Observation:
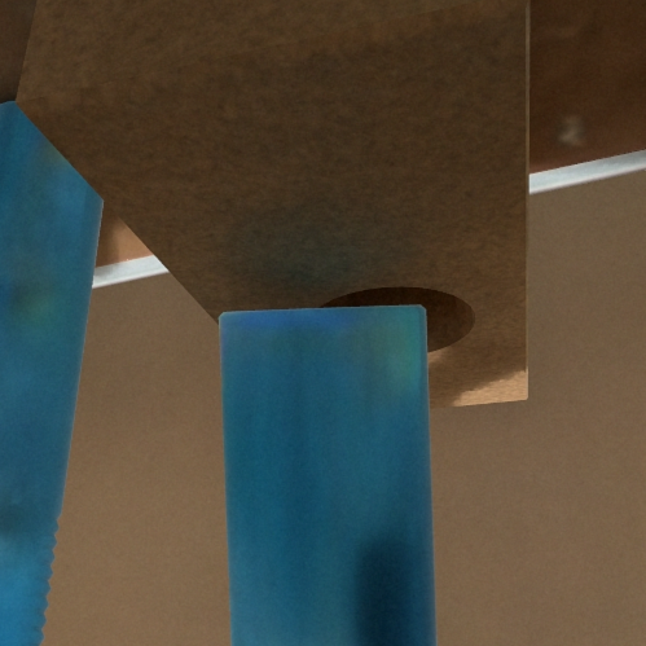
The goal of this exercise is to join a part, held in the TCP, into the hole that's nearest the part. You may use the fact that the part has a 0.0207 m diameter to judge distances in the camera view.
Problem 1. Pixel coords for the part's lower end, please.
x=321, y=308
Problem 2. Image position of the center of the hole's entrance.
x=389, y=326
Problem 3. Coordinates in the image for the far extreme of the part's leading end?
x=326, y=308
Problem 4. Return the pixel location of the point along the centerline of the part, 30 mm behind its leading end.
x=332, y=603
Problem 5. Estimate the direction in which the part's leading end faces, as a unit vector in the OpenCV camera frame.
[-0.04, -1.00, -0.02]
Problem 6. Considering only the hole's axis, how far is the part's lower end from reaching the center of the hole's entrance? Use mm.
6.2 mm
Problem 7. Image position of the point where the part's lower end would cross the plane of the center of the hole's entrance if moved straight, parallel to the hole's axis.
x=320, y=255
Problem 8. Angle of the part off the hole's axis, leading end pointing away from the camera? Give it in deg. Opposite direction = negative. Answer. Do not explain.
-26
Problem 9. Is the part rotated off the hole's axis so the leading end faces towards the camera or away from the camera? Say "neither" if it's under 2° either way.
Towards
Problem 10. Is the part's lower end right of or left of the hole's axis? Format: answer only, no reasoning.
Left
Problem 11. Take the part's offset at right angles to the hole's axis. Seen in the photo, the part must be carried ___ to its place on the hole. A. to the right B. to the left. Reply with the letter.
A
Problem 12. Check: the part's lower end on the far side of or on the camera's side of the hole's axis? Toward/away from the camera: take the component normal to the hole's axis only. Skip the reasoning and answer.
Camera's side
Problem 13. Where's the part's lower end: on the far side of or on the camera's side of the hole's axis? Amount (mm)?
Camera's side, 18.5 mm
